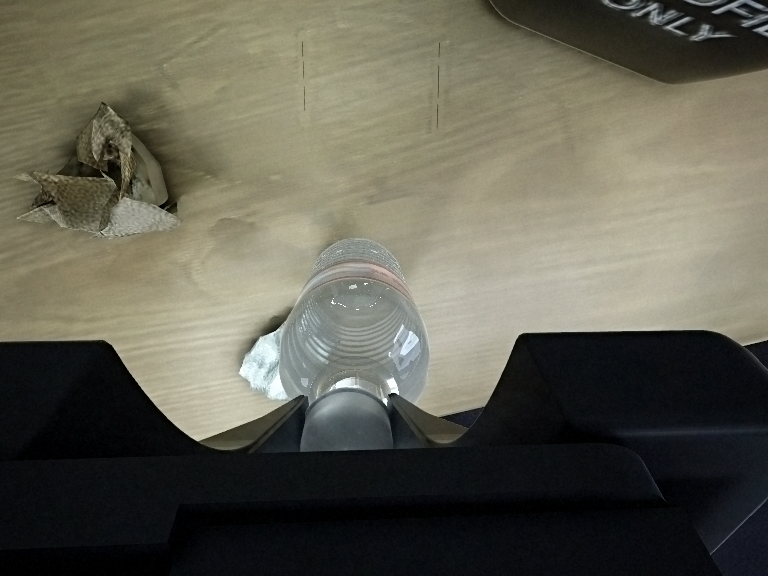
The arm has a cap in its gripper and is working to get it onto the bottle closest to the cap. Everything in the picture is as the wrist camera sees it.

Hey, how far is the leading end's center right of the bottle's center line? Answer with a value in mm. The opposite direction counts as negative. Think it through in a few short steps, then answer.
Leading end at [347, 431], bottle at [353, 416]
Gap along the axis ≈ 4.7 mm
Pushed straight on, it lands at [348, 423]
Its miss has a component of 5.4 px left
Scale that way ≈ 3.17 px/mm
Offset = 5.4 / 3.17 = 1.7 mm
Final answer: -1.7
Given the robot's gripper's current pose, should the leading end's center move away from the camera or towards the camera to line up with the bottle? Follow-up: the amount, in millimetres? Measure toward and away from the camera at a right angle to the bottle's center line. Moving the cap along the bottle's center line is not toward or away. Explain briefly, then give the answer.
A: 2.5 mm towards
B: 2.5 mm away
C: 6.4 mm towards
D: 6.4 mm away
Leading end at [347, 431], bottle at [353, 416]
Gap along the axis ≈ 4.7 mm
Pushed straight on, it lands at [348, 423]
Its miss has a component of 7.0 px away from the camera
Scale that way ≈ 2.85 px/mm
Offset = 7.0 / 2.85 = 2.5 mm
Final answer: A
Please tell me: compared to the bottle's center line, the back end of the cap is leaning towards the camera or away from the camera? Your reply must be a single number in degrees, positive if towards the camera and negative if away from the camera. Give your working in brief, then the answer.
Leading end at [347, 431]
10 mm back along its center line: [347, 448]
If it were straight, that would be at [346, 450]
The difference has a component of 2.7 px towards the camera
At about 3.1 px/mm, that's 2.7 / 3.1 = 0.9 mm
Its back end leans asin(0.9 / 10) = 5° that way, so its leading end points away from the camera
Final answer: 5
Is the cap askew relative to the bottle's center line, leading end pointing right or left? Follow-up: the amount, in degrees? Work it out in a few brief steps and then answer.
Leading end at [347, 431]
10 mm back along its center line: [347, 448]
If it were straight, that would be at [346, 450]
The difference has a component of 0.0 px right
At about 3.52 px/mm, that's 0.0 / 3.52 = 0.0 mm
Its back end leans asin(0.0 / 10) = 0° that way
Final answer: 0°
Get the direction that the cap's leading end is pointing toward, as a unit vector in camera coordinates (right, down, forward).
[-0.06, -0.16, 0.99]
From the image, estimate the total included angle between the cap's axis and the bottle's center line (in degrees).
5
